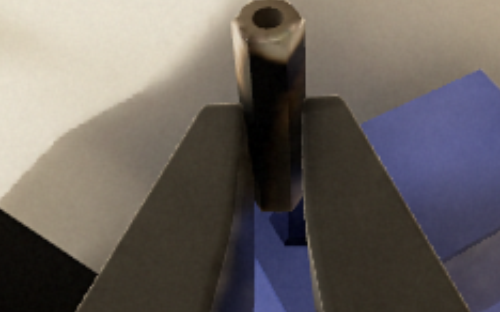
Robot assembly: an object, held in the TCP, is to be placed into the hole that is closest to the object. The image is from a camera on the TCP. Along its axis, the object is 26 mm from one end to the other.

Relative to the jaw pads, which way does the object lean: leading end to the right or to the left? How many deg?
left, 2 degrees
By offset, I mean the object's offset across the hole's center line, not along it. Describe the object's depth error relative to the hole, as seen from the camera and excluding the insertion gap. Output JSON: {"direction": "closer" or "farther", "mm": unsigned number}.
{"direction": "closer", "mm": 2}
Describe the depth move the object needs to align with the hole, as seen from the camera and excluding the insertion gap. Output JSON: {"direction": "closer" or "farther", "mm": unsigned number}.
{"direction": "farther", "mm": 2}
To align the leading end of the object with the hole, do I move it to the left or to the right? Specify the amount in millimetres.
right, 3 mm
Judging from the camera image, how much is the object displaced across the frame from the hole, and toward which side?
3 mm toward the left
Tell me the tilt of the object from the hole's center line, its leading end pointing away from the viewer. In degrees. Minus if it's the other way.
0
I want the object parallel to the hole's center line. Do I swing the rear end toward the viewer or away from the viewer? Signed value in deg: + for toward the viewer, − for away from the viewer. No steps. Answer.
0
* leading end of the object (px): (277, 191)
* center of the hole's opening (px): (303, 218)
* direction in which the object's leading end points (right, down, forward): [-0.01, 0.75, 0.66]
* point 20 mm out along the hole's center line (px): (303, 109)
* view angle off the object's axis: 34 degrees
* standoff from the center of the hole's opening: 9 mm
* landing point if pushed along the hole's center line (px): (279, 234)
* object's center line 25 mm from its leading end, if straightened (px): (270, 26)
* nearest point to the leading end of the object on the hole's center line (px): (303, 175)
